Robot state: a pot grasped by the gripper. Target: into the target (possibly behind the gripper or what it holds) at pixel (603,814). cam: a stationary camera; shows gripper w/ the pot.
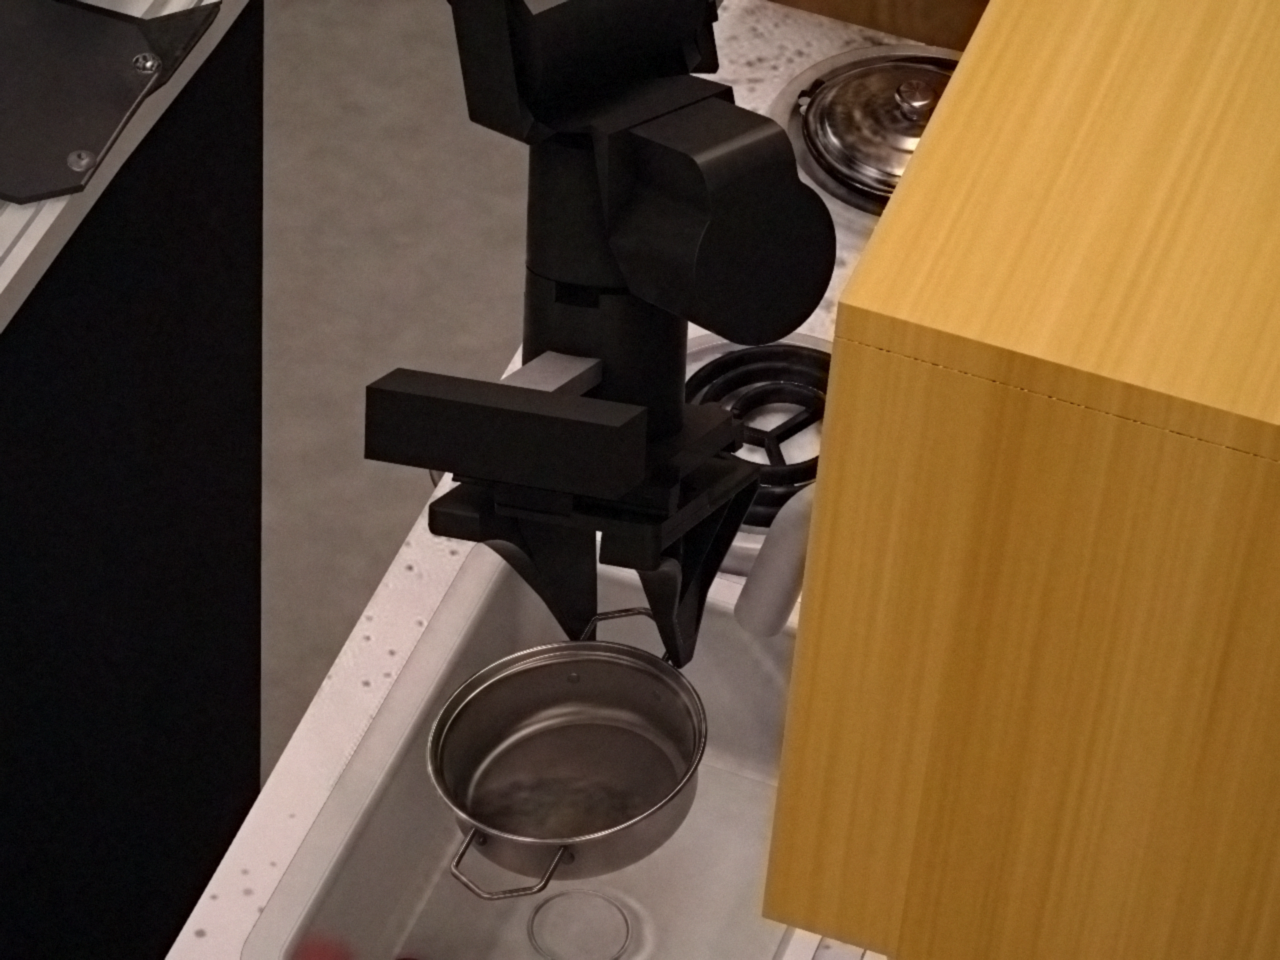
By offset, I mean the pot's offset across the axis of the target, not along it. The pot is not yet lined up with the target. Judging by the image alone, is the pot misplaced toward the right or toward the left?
Toward the left
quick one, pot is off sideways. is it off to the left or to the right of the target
to the left
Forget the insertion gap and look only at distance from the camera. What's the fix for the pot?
Move it away from the camera.
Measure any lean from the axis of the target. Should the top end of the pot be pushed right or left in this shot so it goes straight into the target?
Right.
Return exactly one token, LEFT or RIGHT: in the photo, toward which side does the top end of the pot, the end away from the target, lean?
LEFT
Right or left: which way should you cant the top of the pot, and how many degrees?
Right, 10 degrees
